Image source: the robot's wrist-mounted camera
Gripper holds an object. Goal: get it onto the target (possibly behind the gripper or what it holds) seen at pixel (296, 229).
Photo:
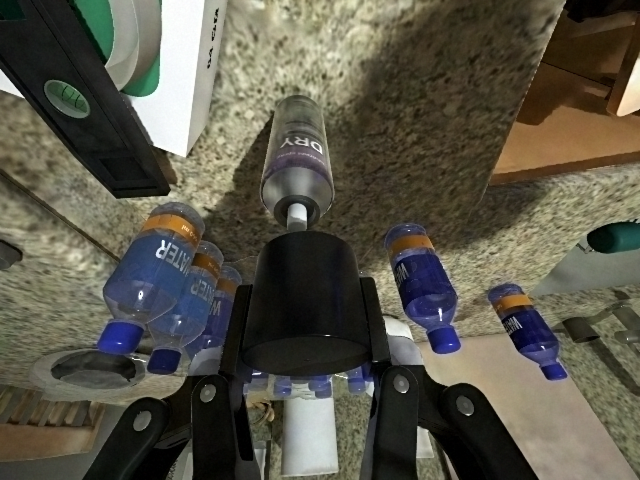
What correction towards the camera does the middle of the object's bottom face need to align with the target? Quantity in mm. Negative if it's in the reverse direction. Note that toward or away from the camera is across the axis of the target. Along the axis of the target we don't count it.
-1
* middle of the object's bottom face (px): (307, 264)
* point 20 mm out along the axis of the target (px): (296, 255)
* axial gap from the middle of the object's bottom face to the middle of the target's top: 27 mm
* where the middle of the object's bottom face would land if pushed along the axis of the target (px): (306, 227)
